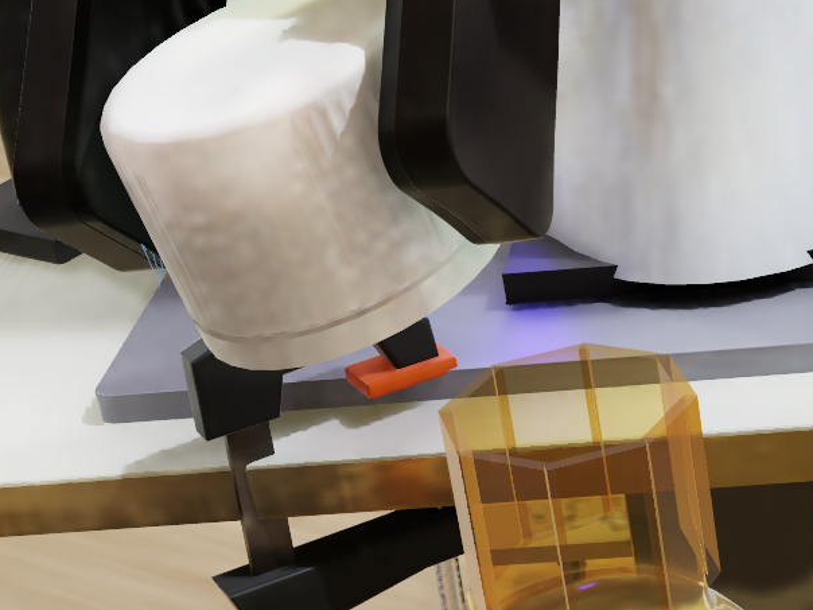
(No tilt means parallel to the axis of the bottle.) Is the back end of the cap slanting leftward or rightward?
It slants leftward.

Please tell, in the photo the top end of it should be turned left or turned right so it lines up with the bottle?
right

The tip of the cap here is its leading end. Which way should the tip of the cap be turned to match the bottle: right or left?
Left

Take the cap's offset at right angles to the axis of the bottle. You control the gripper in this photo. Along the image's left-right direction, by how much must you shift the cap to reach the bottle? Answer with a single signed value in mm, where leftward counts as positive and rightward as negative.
-18.0 mm

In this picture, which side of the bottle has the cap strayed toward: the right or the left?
It has strayed toward the left.

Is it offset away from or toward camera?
Toward

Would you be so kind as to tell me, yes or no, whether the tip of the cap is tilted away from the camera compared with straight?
Yes
